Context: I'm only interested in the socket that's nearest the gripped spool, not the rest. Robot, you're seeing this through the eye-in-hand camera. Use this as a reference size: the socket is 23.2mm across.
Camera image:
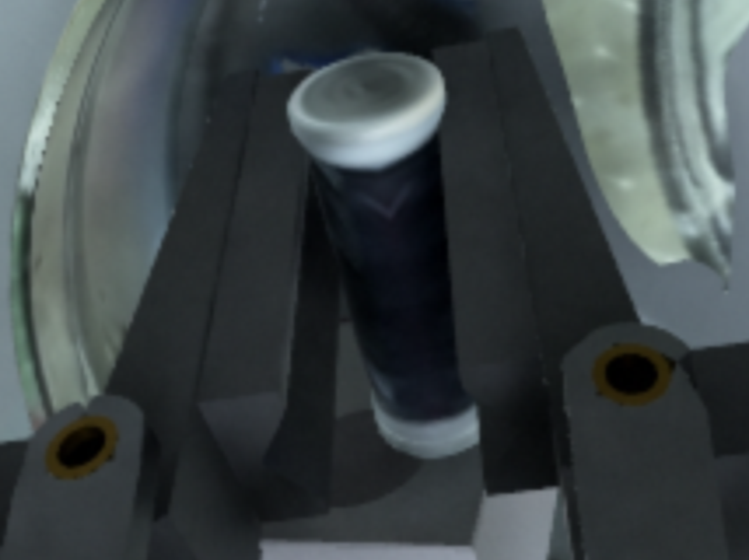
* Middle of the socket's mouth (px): (357, 454)
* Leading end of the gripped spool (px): (438, 408)
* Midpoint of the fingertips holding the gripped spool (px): (386, 128)
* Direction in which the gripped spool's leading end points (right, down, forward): [0.17, 0.81, 0.57]
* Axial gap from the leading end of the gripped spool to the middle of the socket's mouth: 0.5 cm
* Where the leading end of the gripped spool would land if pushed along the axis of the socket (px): (444, 431)
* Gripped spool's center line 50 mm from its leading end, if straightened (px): (367, 113)
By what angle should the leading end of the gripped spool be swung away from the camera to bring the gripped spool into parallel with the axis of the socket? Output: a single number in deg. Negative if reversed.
-12.3
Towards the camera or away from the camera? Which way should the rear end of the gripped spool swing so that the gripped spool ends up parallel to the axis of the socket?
Away
